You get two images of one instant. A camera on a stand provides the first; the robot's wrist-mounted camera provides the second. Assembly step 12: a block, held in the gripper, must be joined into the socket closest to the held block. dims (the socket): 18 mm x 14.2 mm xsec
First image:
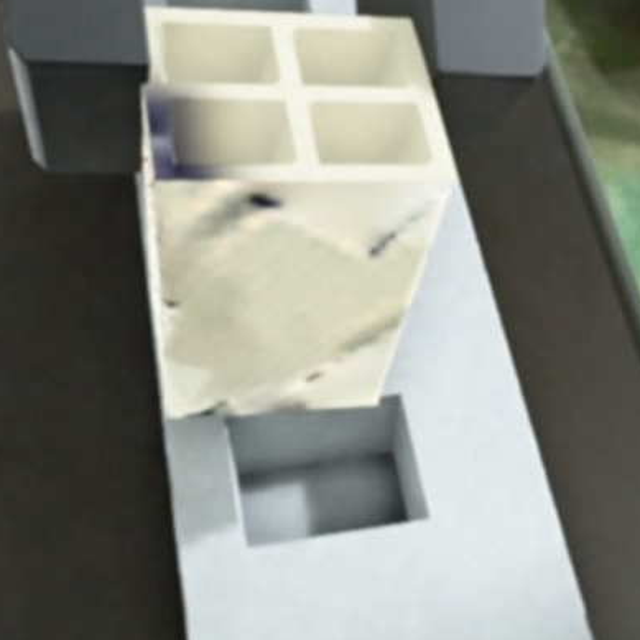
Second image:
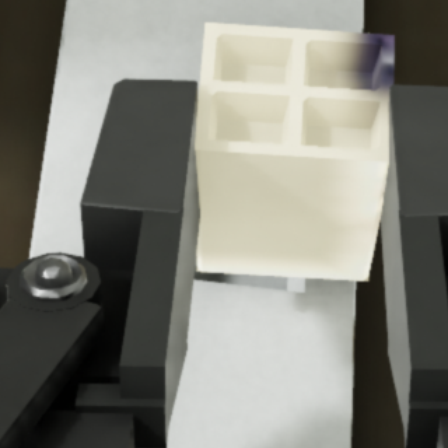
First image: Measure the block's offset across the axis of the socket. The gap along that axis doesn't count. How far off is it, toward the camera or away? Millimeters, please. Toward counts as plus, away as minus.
-4.9 mm

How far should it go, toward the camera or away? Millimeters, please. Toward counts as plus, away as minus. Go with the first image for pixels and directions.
+4.9 mm

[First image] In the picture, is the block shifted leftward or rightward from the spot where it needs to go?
It's shifted leftward.

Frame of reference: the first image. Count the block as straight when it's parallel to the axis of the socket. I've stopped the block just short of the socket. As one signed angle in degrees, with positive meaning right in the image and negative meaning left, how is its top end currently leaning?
8°

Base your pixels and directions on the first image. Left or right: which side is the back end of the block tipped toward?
Right
